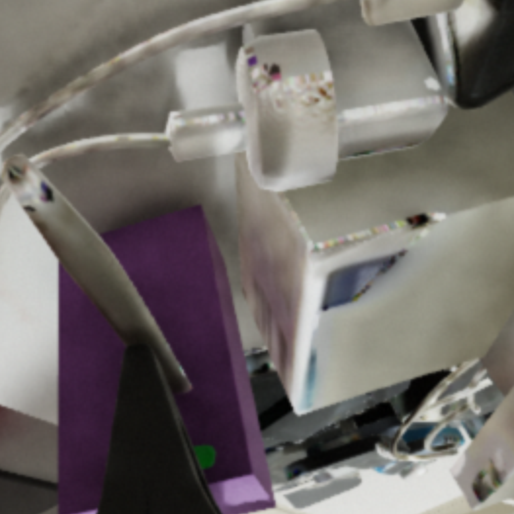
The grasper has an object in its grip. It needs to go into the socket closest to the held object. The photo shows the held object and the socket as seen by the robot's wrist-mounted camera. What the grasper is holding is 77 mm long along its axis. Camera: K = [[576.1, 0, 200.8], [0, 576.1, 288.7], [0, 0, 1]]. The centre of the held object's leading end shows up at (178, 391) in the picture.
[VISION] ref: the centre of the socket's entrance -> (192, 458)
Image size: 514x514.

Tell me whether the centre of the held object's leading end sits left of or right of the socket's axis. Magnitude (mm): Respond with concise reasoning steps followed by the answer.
Leading end at (178, 391), socket at (192, 458)
Gap along the axis ≈ 1.3 mm
Pushed straight in, it lands at (179, 393)
Its miss has a component of 13.8 px left
Scale that way ≈ 4.0 px/mm
Offset = 13.8 / 4.0 = 3.4 mm
Answer: Left, 3.4 mm
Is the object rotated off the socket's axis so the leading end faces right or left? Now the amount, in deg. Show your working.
Leading end at (178, 391)
50 mm back along its center line: (90, 269)
If it were straight, that would be at (95, 284)
The difference has a component of 6.9 px left
At about 5.23 px/mm, that's 6.9 / 5.23 = 1.3 mm
Its tail end leans asin(1.3 / 50) = 1° that way, so its leading end points right
Answer: Right, 1°
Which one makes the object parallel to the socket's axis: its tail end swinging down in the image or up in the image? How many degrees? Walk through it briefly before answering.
Leading end at (178, 391)
50 mm back along its center line: (90, 269)
If it were straight, that would be at (95, 284)
The difference has a component of 15.8 px up in the image
At about 4.65 px/mm, that's 15.8 / 4.65 = 3.4 mm
Its tail end leans asin(3.4 / 50) = 4° that way, so its leading end points down in the image
Answer: Down, 4°
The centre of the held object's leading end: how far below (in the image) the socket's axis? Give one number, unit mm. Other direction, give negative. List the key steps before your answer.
Leading end at (178, 391), socket at (192, 458)
Gap along the axis ≈ 1.3 mm
Pushed straight in, it lands at (179, 393)
Its miss has a component of 66.5 px up in the image
Scale that way ≈ 4.02 px/mm
Offset = 66.5 / 4.02 = 16.5 mm
Answer: -16.5
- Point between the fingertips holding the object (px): (141, 351)
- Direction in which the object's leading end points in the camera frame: [0.29, 0.58, 0.76]
